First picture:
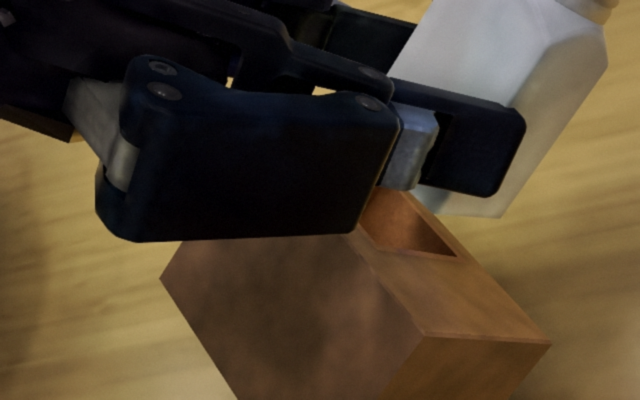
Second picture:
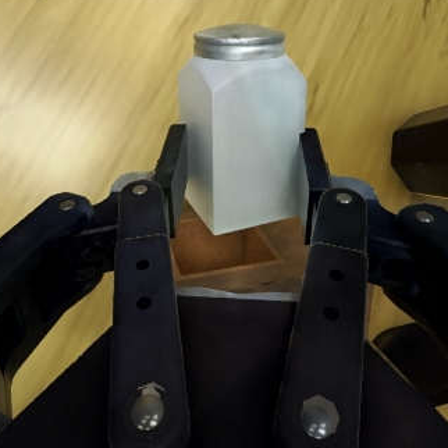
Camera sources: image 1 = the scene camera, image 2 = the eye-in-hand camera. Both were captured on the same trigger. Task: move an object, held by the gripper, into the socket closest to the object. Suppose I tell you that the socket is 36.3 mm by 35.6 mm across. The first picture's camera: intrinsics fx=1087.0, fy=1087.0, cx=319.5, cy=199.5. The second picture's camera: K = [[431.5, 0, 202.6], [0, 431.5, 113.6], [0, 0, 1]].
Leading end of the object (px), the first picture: (425, 178)
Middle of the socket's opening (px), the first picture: (382, 209)
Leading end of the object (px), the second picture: (238, 204)
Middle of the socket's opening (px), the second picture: (215, 241)
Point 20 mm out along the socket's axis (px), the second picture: (216, 194)
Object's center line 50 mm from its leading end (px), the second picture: (239, 76)
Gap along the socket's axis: 16.4 mm
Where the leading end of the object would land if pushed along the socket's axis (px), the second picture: (237, 242)
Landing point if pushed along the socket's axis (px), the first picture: (391, 225)
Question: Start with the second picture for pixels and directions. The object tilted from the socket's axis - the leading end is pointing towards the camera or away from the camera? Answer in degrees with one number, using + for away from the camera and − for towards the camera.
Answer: +1.4
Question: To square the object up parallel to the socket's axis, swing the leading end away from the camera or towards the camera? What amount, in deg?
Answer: Towards, 1.4°
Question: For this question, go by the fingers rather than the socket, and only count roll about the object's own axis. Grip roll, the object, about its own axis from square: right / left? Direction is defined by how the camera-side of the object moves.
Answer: Right
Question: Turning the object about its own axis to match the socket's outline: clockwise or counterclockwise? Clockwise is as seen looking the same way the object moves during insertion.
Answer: Clockwise
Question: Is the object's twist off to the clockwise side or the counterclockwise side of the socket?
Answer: counterclockwise
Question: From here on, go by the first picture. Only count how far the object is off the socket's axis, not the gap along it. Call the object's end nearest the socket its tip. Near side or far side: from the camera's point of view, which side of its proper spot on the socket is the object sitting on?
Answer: Near side
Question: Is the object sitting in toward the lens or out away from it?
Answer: in
